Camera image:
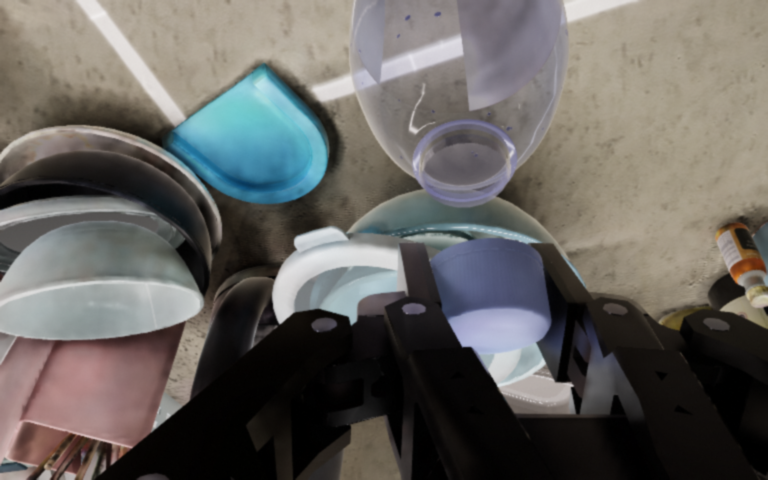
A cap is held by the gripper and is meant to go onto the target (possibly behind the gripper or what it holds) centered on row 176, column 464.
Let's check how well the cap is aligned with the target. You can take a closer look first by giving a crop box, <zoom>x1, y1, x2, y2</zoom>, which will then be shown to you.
<zoom>350, 140, 620, 410</zoom>
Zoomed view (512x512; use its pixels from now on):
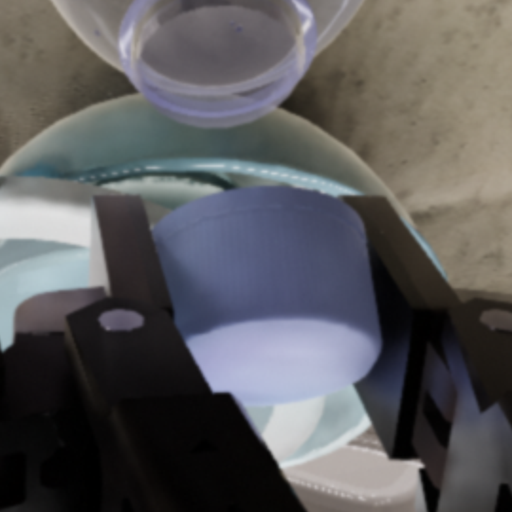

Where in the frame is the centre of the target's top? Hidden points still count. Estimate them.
[217, 70]

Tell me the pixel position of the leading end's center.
[252, 243]

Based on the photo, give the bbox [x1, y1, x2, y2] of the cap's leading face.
[144, 184, 364, 293]

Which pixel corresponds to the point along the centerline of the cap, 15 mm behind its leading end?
[265, 342]

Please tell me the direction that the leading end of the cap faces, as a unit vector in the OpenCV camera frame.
[-0.02, -0.85, 0.53]

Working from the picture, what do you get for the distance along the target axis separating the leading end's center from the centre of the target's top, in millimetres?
29.7 mm

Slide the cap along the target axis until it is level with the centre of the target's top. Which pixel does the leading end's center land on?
[239, 96]

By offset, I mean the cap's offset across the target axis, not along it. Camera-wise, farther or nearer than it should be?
Farther

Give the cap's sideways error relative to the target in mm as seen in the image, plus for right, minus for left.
+3.0 mm

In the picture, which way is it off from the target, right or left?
right

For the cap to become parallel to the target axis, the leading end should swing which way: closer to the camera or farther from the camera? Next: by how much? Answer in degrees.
Farther, 11°
